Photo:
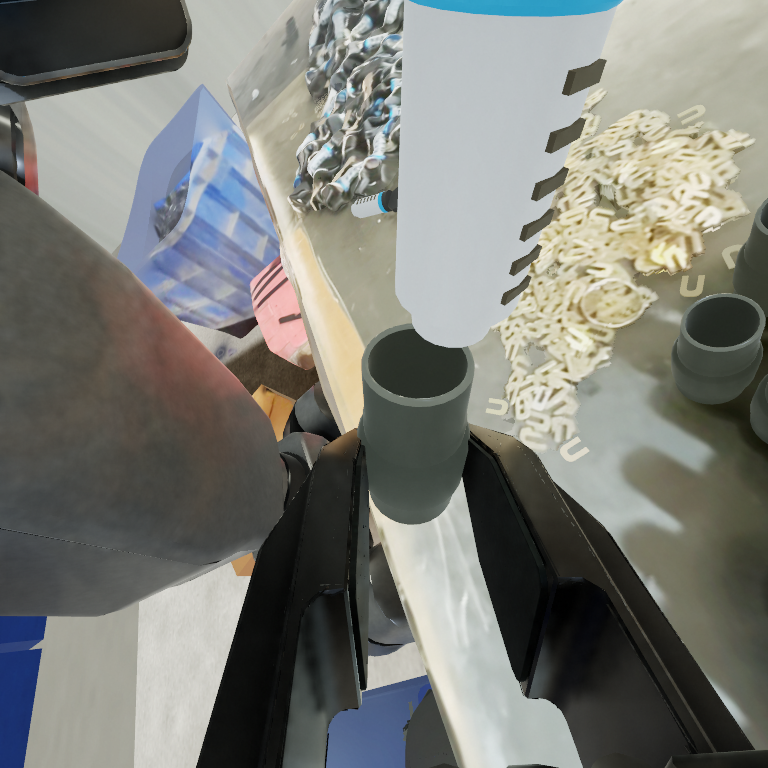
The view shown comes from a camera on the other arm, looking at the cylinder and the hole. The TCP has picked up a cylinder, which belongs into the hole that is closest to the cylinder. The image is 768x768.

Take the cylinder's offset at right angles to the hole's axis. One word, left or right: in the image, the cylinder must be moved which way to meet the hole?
left
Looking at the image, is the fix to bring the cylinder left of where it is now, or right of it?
The fix is to bring it left.
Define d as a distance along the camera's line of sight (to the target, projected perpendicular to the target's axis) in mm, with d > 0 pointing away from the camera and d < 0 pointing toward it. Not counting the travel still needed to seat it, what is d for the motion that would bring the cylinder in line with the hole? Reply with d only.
11.5
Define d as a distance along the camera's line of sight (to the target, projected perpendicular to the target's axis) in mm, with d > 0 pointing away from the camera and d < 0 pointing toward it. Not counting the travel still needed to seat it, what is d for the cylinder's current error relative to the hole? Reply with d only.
-11.5
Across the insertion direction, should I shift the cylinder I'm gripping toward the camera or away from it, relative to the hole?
I should shift it away from the camera.
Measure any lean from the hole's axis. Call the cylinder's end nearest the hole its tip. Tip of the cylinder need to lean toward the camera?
Yes
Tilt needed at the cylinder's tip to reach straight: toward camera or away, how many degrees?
Toward, 2°
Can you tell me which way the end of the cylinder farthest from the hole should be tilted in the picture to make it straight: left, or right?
Left
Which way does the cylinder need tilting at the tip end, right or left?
Right
